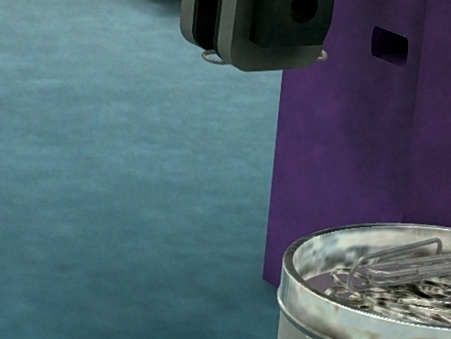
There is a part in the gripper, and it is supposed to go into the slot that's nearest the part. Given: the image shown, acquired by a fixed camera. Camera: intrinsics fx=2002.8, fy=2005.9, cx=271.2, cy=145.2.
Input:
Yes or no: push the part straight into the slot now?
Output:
No. Roll the part 8° counterclockwise, as seen from its rear end. Then push it straight in.
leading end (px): (324, 52)
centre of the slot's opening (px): (389, 46)
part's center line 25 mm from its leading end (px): (221, 58)
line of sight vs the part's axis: 56°
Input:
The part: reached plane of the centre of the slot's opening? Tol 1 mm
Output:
no
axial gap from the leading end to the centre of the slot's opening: 16.2 mm
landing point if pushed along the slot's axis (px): (387, 49)
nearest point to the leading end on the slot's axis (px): (326, 50)
